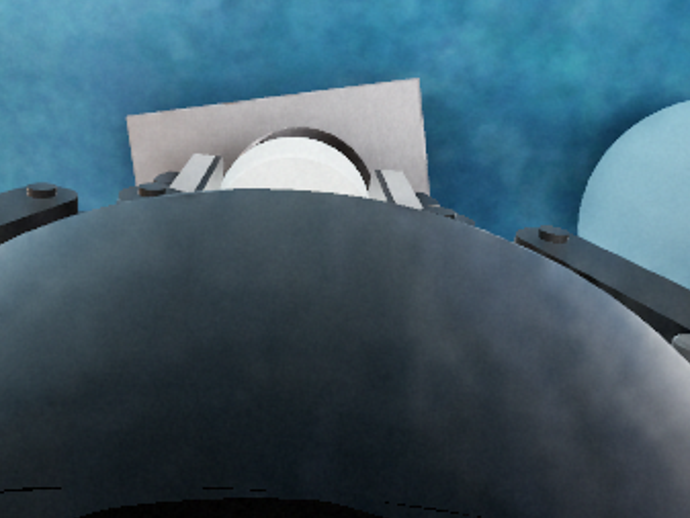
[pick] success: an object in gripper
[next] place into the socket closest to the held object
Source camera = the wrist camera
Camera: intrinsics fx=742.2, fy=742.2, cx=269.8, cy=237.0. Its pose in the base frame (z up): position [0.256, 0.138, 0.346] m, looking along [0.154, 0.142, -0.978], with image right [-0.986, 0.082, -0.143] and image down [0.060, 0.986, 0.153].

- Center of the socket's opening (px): (298, 204)
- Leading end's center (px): (292, 213)
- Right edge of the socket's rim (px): (376, 206)
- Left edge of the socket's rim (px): (223, 203)
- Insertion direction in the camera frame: [0.14, -0.15, 0.98]
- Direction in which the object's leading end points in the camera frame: [0.03, -0.32, 0.95]
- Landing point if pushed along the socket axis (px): (298, 207)
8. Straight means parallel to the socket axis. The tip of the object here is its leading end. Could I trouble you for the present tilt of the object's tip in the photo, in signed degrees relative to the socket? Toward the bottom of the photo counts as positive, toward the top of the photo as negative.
-10°
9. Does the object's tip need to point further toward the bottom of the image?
Yes
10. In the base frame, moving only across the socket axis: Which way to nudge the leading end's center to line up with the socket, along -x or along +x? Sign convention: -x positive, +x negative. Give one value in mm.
0.1
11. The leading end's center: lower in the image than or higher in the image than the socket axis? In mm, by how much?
0.5 mm lower
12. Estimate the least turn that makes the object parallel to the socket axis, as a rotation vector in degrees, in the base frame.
[10, 6, 0]
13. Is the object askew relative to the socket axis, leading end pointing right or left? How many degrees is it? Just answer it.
6° left
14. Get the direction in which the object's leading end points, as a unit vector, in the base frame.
[0.10, -0.18, -0.98]
